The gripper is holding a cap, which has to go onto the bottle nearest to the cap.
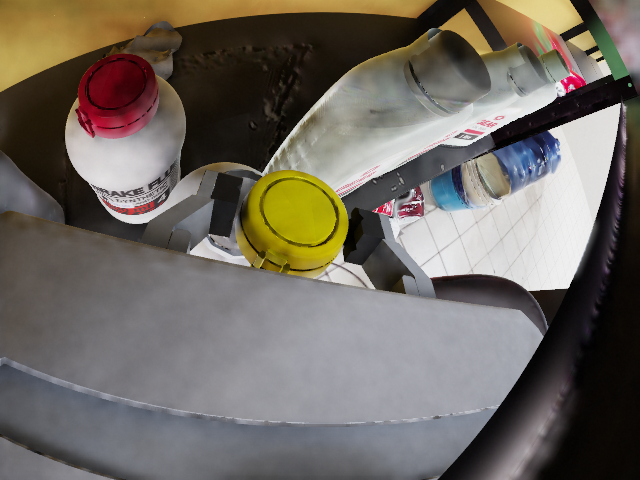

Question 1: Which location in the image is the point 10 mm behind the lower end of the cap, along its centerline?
(293, 223)

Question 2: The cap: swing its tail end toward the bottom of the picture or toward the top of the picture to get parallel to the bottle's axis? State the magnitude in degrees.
20.0° down

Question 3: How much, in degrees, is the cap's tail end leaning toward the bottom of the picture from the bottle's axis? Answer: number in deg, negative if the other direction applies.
-20.0

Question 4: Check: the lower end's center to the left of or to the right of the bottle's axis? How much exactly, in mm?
16 mm right

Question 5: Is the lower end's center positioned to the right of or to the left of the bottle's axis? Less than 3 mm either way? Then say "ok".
Right

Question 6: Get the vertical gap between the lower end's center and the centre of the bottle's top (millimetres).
14

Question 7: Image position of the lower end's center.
(286, 235)

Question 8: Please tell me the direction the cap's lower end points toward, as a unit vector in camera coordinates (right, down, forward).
[-0.36, 0.48, 0.80]

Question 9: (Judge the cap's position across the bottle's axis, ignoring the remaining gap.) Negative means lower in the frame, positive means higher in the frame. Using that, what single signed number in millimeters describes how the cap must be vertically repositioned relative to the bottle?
+13 mm

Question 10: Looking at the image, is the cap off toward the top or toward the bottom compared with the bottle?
It's off toward the bottom of the image.

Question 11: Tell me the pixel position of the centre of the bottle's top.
(243, 209)

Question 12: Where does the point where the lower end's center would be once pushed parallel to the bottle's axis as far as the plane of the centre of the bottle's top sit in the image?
(275, 240)
